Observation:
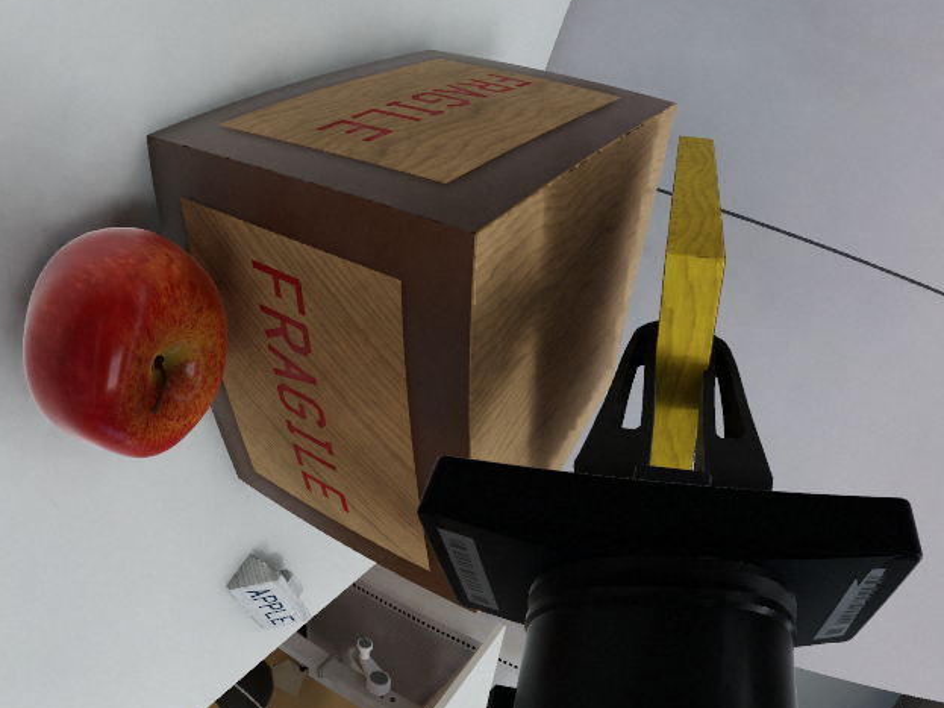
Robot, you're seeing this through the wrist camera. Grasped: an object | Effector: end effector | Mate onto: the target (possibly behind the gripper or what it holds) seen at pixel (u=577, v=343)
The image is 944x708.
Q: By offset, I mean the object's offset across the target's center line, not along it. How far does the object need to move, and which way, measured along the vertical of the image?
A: 2 mm toward the bottom

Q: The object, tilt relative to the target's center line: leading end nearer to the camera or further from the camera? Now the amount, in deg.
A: 5 deg nearer

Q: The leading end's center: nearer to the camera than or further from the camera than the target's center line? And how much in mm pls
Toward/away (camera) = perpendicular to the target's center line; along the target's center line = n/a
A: Unclear from this view: somewhere between 30 mm nearer and 17 mm nearer. I'd look again from closer, or from another side.

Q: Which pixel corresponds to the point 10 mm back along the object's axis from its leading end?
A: (678, 369)

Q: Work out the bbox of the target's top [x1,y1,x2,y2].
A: [477, 102, 678, 615]

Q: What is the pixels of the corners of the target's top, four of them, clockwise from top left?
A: (477, 233), (678, 102), (612, 382), (478, 615)

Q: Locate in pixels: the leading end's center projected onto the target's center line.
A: (657, 373)

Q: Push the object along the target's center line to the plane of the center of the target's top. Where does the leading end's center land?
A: (569, 336)

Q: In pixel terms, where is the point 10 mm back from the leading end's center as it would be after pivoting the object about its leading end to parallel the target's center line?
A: (677, 374)
